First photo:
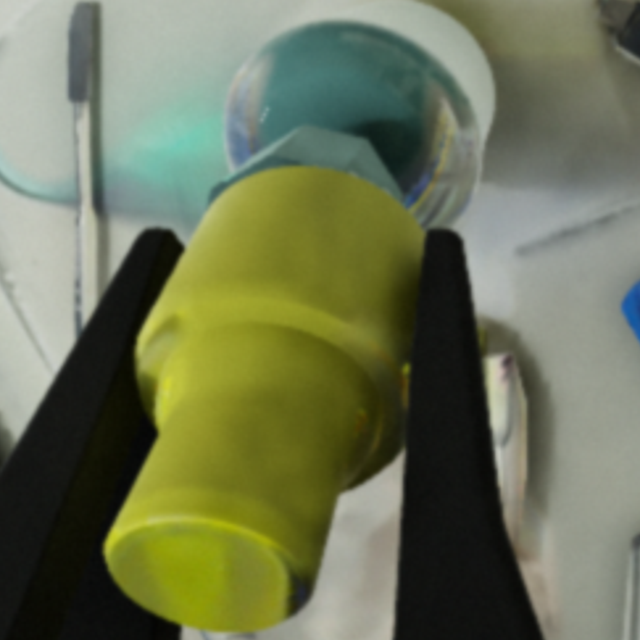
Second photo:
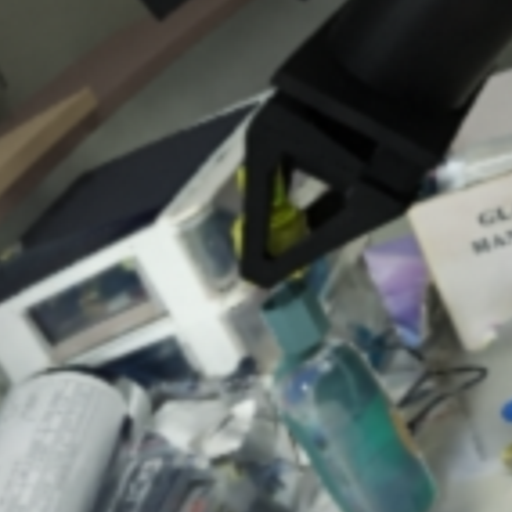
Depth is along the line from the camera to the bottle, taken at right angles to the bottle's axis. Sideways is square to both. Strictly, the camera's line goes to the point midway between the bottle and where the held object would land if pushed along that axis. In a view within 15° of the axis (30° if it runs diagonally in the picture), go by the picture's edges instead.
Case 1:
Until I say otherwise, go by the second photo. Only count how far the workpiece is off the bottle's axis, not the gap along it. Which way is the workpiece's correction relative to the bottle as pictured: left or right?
Left
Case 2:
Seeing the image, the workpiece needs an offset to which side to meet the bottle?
The left
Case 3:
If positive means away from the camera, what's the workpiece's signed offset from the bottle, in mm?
+5.0 mm
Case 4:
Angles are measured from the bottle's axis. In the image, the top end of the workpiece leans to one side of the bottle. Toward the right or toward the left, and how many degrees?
Toward the right, 13°
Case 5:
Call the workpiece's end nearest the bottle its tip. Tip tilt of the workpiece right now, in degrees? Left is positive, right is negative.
+13°
